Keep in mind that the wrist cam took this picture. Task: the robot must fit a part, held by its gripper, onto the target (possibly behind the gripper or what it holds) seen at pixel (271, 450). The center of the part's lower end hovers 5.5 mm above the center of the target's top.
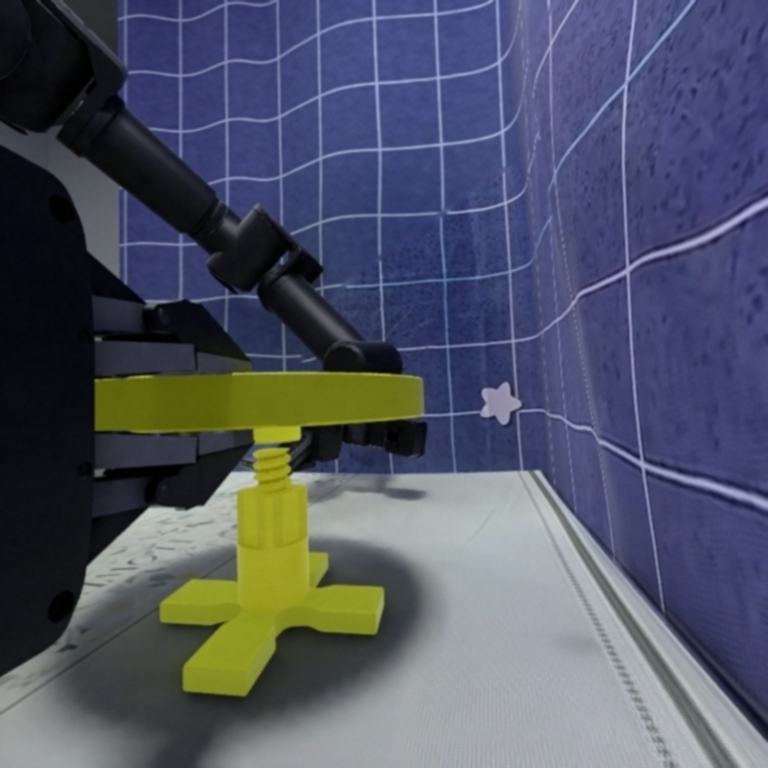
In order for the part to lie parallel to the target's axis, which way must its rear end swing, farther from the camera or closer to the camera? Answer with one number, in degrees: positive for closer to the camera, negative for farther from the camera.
1.0
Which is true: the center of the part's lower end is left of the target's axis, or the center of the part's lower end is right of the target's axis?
left
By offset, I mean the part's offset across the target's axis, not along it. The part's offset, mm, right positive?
-3.2 mm
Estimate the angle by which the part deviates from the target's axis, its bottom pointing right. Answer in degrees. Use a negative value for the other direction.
0.1
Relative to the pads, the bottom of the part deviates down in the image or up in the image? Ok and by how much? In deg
89.9° down
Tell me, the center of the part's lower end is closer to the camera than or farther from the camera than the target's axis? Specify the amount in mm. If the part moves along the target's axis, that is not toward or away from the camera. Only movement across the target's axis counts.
Unclear from this view: probably between 8.0 mm closer and 13.0 mm farther. I'd look again from closer, or from another side.
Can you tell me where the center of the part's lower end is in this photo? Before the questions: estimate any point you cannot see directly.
(266, 440)
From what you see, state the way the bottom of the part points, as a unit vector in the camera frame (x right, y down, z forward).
[0.03, 1.00, -0.05]
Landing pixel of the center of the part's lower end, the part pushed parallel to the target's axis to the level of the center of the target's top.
(266, 449)
